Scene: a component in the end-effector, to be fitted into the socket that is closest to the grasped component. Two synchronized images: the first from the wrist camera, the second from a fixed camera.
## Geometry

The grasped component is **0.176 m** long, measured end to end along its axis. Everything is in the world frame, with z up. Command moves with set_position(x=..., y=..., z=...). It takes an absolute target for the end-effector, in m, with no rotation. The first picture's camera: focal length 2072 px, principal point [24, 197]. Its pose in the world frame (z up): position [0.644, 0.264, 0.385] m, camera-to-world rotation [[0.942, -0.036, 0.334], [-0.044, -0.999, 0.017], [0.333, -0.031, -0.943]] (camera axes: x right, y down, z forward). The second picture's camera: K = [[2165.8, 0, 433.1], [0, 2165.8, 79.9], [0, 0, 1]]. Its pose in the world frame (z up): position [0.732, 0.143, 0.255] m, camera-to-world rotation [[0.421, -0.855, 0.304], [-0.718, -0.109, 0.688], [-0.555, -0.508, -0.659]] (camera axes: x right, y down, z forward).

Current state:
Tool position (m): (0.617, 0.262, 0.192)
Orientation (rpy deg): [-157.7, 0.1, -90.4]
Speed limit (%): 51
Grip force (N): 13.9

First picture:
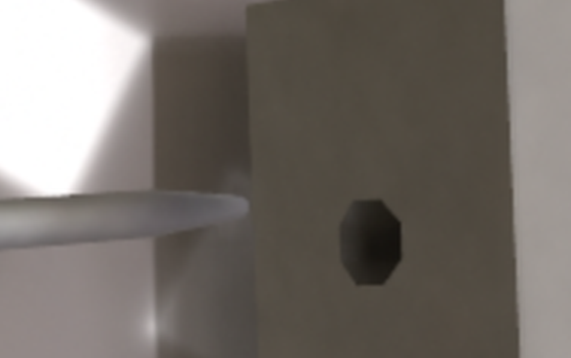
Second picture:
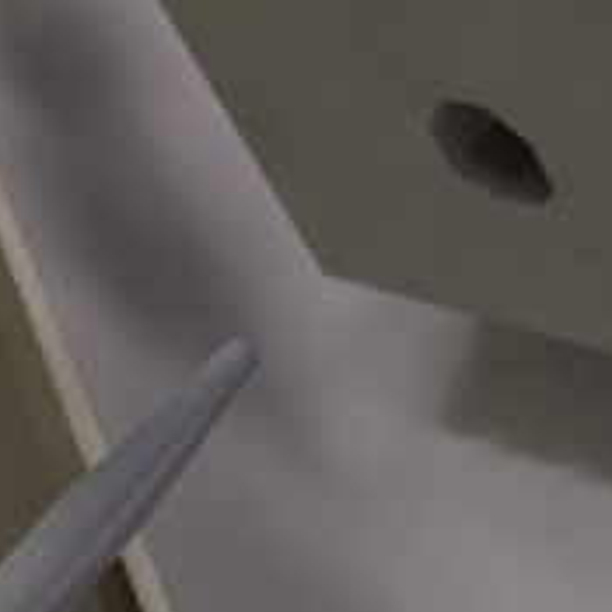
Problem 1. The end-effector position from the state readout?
(0.617, 0.262, 0.192)
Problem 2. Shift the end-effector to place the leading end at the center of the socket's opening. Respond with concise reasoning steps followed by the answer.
Now at (0.617, 0.262, 0.192)
Move by (0.023, -0.006, -0.009)
x: 0.617 + 0.023 = 0.640
y: 0.262 - 0.006 = 0.256
z: 0.192 - 0.009 = 0.183
Answer: set_position(x=0.640, y=0.256, z=0.183)
